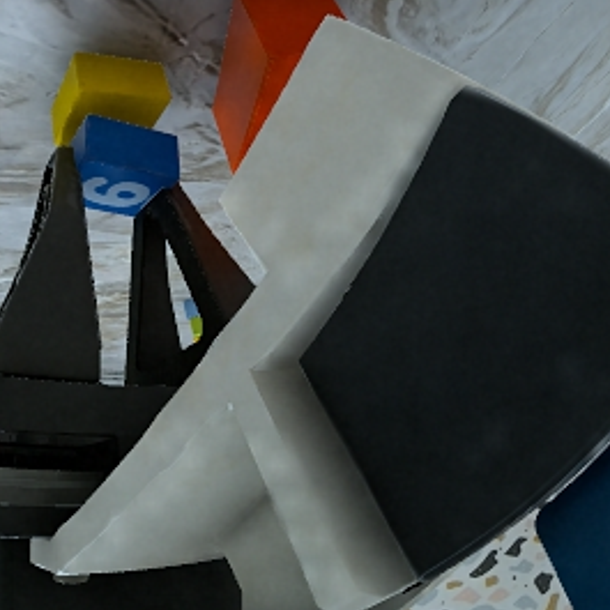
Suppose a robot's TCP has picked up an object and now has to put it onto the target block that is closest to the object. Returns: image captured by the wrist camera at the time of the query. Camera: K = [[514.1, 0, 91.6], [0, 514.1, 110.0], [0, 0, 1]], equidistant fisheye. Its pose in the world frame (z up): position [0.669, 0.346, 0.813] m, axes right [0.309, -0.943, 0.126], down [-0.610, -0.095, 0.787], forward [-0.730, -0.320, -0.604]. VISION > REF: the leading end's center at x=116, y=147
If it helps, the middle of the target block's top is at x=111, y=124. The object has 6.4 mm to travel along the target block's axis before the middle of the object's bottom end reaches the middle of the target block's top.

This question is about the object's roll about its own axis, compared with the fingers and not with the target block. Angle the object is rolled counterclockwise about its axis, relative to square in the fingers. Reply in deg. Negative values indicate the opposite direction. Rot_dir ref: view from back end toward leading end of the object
-1

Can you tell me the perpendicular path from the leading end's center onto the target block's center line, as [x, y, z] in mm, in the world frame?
[2.9, 1.5, 0.0]

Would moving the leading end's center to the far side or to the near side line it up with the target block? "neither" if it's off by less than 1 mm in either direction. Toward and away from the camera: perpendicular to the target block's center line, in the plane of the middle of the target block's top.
near side

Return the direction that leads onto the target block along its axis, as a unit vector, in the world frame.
[0.00, 0.00, -1.00]

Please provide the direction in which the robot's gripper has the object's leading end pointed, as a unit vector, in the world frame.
[0.06, -0.16, -0.99]

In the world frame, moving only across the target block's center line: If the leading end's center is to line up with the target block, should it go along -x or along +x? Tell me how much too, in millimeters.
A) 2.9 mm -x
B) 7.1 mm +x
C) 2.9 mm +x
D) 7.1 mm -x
C

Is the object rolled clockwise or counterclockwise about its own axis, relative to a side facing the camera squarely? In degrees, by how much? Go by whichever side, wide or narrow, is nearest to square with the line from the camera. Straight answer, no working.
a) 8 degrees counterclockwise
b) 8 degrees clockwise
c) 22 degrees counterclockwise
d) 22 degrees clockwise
d

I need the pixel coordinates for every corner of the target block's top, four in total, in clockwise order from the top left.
x=79, y=88, x=173, y=99, x=137, y=153, x=53, y=147

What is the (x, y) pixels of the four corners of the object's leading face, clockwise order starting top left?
x=88, y=110, x=179, y=134, x=139, y=178, x=57, y=160

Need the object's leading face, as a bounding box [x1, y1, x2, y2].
[57, 110, 179, 178]

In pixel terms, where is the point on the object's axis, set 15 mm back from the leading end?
x=115, y=192

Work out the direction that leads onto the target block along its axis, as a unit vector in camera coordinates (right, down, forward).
[-0.13, -0.79, 0.60]

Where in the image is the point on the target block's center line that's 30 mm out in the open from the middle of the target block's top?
x=127, y=213

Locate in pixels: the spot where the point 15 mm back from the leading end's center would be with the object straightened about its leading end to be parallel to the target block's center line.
x=124, y=191

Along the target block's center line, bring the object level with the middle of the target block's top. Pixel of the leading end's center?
x=112, y=130
